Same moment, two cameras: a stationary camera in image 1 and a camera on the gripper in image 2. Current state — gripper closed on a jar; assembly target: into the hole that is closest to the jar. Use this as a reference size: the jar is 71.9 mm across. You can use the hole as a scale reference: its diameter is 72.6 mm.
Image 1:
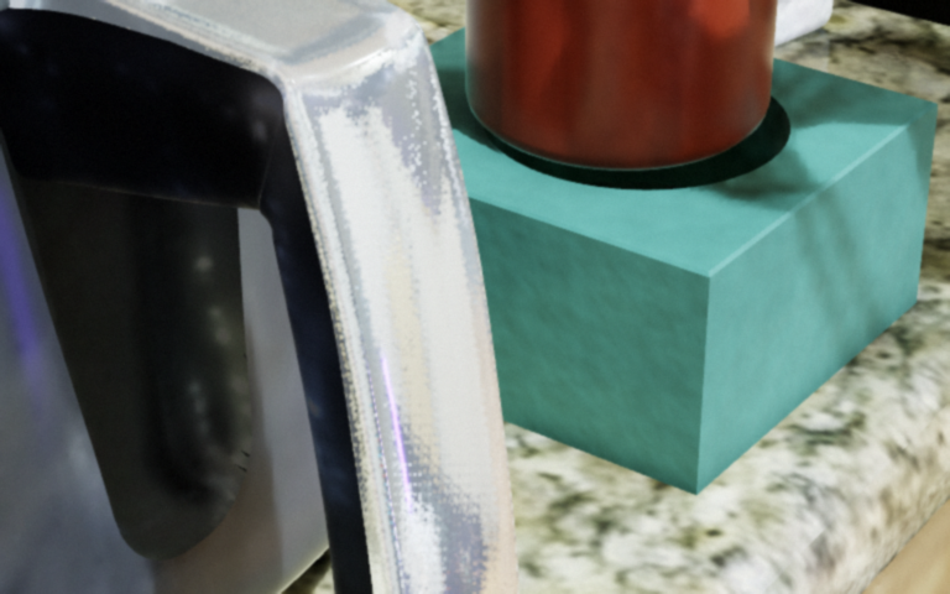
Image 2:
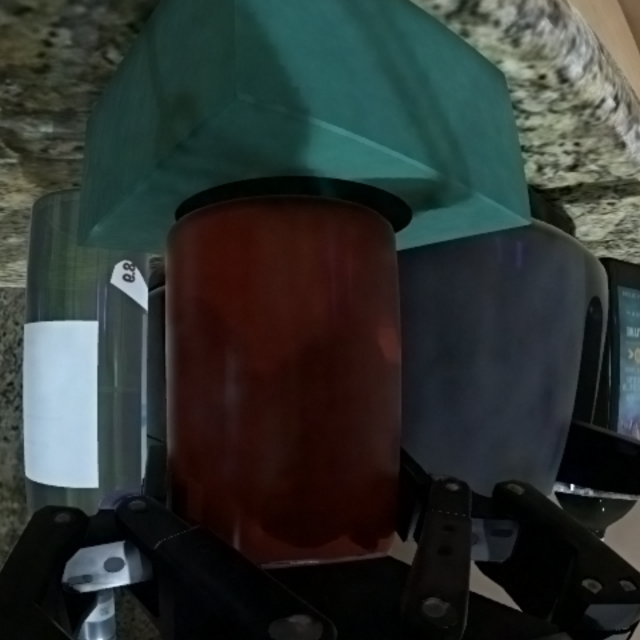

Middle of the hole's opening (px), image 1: (635, 120)
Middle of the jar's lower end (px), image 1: (616, 106)
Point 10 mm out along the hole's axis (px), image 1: (637, 81)
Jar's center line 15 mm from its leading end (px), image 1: (619, 49)
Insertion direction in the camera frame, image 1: [-0.01, 0.87, 0.49]
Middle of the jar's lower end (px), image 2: (279, 229)
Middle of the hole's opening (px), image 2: (293, 220)
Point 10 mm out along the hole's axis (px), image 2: (294, 251)
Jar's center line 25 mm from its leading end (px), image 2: (282, 306)
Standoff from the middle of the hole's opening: 1.5 mm
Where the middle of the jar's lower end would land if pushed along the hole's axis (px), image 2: (279, 224)
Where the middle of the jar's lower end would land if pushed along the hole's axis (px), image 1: (616, 112)
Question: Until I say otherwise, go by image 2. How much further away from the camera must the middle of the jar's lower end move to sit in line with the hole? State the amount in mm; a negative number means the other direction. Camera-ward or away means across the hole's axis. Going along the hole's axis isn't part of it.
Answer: -4.2
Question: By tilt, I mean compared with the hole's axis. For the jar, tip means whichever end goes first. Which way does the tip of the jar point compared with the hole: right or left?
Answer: Left
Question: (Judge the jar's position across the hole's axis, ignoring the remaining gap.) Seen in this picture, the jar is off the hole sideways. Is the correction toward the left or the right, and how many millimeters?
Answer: Toward the right, 4.4 mm
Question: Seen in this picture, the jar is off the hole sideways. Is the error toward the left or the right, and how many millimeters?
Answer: Toward the left, 4.4 mm
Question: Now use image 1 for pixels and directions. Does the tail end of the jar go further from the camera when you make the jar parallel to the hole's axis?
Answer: Yes
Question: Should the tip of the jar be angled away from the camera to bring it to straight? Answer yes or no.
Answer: no
